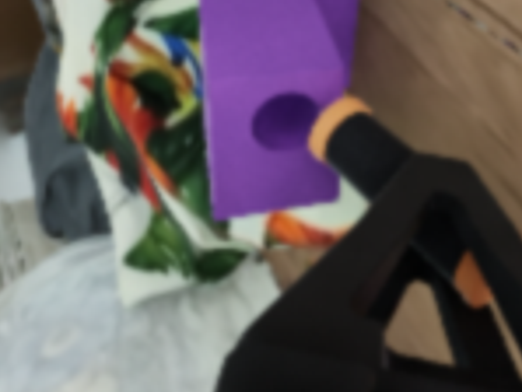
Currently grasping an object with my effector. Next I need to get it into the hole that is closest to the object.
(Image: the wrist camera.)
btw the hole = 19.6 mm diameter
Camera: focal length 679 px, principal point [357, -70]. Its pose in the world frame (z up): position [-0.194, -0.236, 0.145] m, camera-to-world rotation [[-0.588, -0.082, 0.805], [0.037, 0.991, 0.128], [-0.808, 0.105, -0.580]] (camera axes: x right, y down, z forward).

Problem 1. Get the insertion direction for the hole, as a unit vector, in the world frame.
[0.90, -0.24, -0.35]
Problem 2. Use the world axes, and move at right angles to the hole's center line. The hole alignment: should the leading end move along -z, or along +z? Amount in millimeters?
11.6 mm +z
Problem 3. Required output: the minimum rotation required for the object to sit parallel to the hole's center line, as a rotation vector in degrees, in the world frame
[9, 27, 4]
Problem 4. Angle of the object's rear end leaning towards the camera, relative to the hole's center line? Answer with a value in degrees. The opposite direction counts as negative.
-14.9
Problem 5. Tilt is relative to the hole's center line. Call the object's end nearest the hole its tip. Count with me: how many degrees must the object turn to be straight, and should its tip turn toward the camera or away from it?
14.9 degrees, away from the camera.
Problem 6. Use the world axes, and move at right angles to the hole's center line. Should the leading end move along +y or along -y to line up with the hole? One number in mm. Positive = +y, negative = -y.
0.9
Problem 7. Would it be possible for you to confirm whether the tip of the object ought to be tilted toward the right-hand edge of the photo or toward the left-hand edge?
It ought to be tilted toward the right-hand edge.
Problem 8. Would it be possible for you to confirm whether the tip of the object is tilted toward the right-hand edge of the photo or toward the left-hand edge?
It is tilted toward the left-hand edge.
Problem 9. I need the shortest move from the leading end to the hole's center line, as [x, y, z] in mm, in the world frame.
[4.7, 0.9, 11.6]
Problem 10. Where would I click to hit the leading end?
[335, 125]
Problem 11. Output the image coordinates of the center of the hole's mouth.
[286, 122]
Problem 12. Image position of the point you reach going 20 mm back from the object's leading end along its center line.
[385, 170]
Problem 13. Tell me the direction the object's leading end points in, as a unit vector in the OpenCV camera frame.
[-0.67, -0.39, 0.63]
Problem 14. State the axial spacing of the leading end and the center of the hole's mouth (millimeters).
5.6
